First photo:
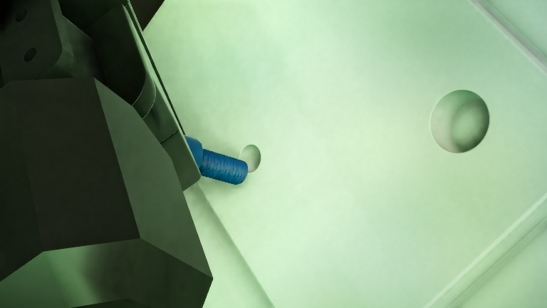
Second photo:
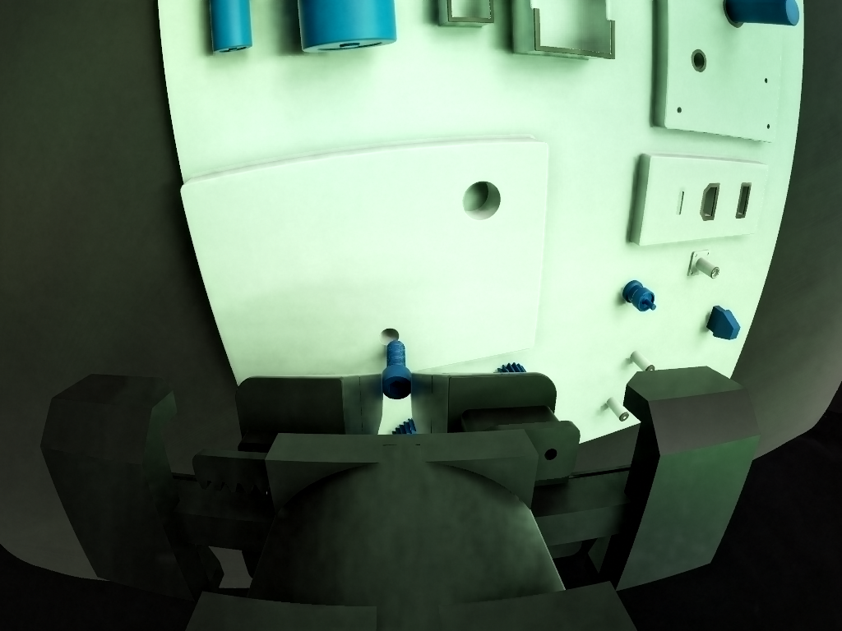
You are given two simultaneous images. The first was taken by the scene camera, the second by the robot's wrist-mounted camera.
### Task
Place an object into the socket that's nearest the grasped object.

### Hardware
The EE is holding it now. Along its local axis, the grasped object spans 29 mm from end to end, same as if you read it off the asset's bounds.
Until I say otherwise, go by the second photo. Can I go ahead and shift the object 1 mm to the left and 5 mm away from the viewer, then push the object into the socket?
No. That move goes the wrong way. Tilt the object's back end 10 degrees to the right, pivoting on its leading end. Shift the object 1 mm to the left and 5 mm toward the viewer. Then guide it straight in.
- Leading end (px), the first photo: [239, 172]
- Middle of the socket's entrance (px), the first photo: [249, 158]
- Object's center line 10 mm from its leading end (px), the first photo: [216, 166]
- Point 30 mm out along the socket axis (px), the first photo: [183, 147]
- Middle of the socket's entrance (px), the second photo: [389, 337]
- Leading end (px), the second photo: [396, 347]
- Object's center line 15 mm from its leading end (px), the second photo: [396, 367]
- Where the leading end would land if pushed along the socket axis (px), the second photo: [395, 344]
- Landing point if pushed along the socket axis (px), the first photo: [244, 173]
